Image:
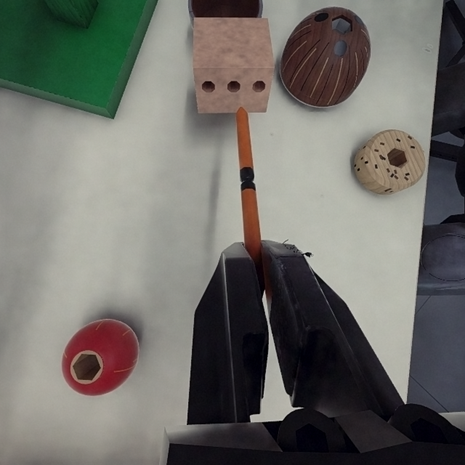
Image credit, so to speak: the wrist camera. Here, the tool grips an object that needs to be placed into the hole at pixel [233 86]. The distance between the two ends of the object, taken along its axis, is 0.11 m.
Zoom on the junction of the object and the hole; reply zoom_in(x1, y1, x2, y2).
zoom_in(160, 50, 290, 180)
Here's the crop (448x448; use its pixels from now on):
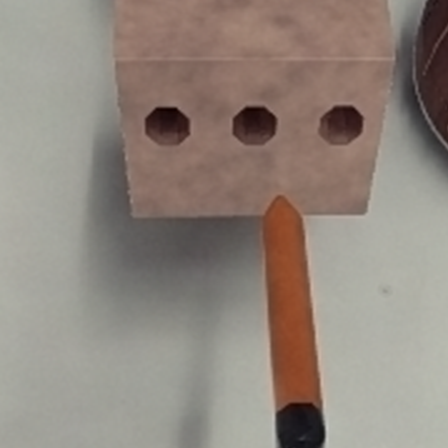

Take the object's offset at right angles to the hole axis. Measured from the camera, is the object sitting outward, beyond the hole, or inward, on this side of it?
Inward

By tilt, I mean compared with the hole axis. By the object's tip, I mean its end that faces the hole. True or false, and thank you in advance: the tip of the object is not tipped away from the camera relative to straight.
False

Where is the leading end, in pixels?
[280, 202]

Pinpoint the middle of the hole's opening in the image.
[254, 126]

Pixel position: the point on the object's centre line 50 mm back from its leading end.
[299, 427]

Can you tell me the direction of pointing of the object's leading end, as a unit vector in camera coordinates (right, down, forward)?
[-0.03, -0.85, 0.52]

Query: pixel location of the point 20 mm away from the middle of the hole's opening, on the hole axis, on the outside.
[259, 211]

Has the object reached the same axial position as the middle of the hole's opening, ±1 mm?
No

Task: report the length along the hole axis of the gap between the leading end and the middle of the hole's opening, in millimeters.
23.9 mm

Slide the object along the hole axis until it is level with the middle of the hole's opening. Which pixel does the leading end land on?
[272, 98]
